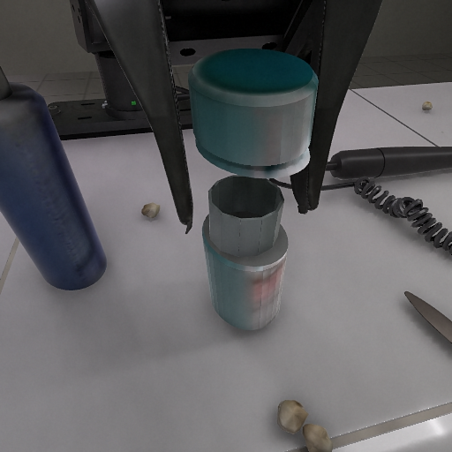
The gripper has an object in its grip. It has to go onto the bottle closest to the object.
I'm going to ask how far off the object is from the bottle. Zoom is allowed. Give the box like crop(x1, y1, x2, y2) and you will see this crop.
crop(90, 20, 360, 290)
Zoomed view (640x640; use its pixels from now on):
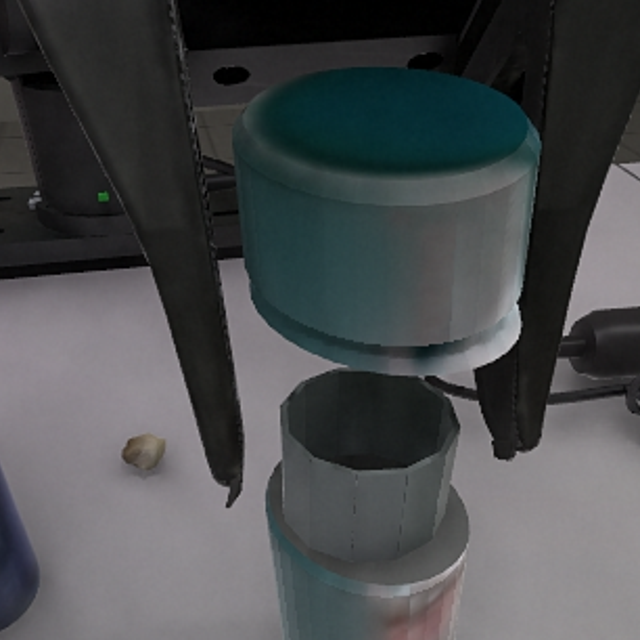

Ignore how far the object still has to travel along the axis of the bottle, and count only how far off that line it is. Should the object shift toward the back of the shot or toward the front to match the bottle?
Toward the back

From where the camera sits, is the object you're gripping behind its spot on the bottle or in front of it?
In front

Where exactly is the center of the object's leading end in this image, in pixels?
[381, 293]

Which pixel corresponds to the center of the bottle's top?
[368, 416]

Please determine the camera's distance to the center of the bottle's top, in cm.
12.3 cm

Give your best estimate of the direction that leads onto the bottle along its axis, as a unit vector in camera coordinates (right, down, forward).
[-0.01, 0.73, 0.68]

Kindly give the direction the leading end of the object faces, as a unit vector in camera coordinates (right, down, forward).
[-0.01, 0.73, 0.69]

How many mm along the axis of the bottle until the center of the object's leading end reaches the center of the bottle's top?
25 mm

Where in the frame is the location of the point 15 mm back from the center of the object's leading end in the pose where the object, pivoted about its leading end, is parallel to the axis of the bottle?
[390, 186]

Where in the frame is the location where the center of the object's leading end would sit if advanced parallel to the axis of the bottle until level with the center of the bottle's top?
[371, 428]
